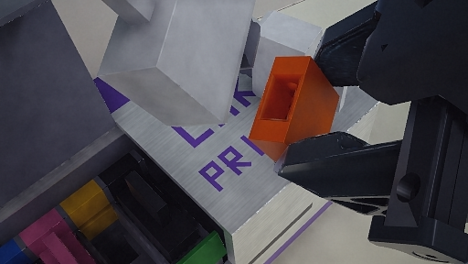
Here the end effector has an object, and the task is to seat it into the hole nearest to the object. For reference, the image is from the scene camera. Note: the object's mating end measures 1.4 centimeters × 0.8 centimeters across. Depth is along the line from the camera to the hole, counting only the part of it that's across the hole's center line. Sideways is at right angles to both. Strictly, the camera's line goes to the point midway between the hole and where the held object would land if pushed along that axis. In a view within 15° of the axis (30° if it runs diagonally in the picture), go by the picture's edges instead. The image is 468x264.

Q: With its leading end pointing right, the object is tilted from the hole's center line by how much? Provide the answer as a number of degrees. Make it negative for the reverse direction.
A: -1
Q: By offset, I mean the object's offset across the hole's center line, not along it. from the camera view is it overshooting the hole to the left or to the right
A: to the right
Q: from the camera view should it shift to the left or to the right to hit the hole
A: to the left
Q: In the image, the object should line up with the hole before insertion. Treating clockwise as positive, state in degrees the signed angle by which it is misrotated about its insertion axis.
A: -7°
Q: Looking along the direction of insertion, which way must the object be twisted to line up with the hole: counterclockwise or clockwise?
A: clockwise
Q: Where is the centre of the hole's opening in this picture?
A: [279, 97]
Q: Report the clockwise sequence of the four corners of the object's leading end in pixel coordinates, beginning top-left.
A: [244, 37], [263, 34], [255, 70], [236, 72]
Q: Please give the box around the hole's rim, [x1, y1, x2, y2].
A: [260, 75, 299, 119]
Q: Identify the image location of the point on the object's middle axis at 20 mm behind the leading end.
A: [212, 12]
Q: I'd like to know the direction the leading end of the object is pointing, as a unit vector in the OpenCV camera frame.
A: [0.52, 0.43, 0.74]
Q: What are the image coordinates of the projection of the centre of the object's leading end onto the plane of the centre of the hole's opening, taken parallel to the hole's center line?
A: [286, 92]
